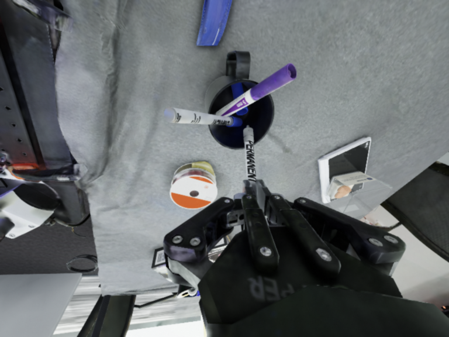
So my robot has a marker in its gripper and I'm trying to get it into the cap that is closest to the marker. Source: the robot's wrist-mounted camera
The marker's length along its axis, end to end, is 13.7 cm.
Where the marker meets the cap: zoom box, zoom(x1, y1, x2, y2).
zoom(190, 70, 290, 170)
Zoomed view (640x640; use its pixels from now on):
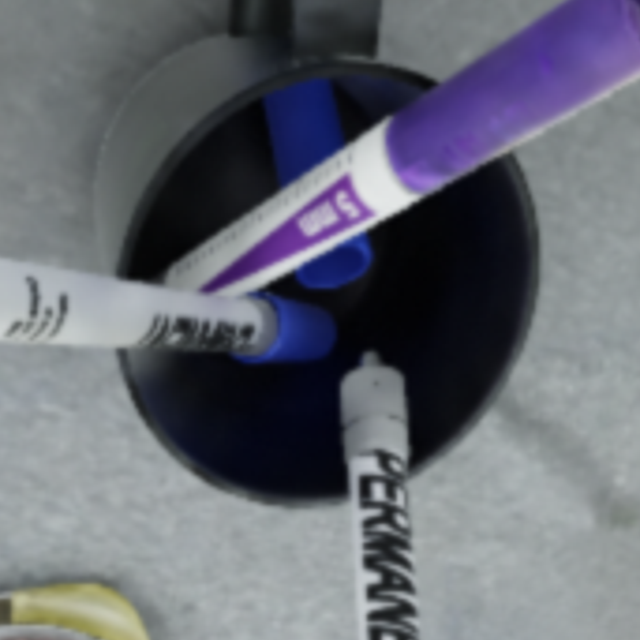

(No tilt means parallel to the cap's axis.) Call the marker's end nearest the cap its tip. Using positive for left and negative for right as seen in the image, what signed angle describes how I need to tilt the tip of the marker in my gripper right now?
6.9°

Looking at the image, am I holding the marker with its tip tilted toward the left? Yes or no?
No

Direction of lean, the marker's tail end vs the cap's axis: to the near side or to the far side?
Near side

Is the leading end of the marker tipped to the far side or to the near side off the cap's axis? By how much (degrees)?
10.5° to the far side

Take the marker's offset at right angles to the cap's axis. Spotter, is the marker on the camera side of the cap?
Yes
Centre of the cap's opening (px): (334, 266)
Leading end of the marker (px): (369, 353)
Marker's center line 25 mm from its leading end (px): (376, 456)
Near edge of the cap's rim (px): (329, 248)
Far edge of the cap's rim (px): (338, 283)
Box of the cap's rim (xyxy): [301, 246, 366, 285]
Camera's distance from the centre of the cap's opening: 22.6 cm
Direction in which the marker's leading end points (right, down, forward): [0.00, -0.93, 0.36]
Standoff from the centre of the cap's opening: 23.4 mm
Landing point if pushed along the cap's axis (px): (348, 255)
